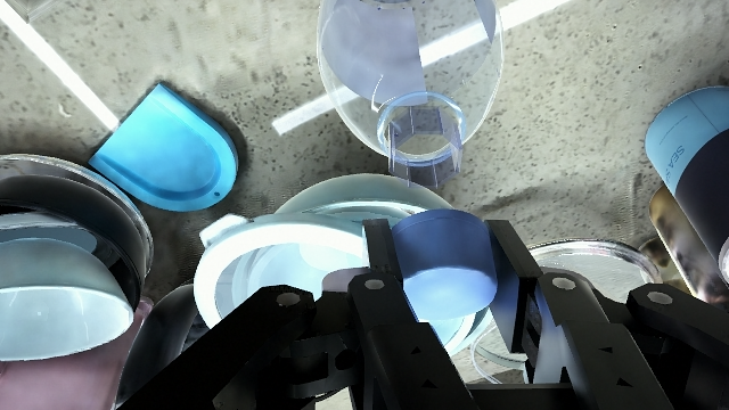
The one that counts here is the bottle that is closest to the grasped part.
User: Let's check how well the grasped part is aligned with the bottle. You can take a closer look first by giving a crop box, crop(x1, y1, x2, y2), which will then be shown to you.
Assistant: crop(270, 70, 540, 340)
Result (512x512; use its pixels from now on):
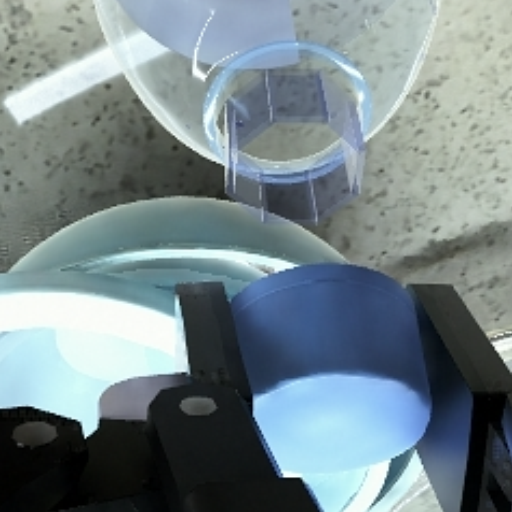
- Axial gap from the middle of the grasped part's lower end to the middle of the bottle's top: 3.01 cm
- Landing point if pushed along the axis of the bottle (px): x=299, y=202
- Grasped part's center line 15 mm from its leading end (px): x=327, y=407
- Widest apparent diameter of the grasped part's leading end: 197 px
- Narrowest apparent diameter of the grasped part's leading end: 113 px

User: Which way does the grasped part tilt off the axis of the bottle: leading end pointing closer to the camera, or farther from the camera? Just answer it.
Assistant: Closer

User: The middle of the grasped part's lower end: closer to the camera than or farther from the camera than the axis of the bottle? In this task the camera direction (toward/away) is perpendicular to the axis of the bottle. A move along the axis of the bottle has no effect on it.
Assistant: Farther

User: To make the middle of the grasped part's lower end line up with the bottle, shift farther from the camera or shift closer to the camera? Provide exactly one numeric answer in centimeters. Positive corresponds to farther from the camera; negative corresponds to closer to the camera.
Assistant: -0.67
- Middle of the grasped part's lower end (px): x=316, y=323
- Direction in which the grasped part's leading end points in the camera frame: [-0.02, -0.77, 0.63]
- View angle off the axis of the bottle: 37°
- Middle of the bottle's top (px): x=295, y=172
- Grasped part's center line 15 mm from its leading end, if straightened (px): x=327, y=396
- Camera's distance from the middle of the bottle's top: 18.9 cm
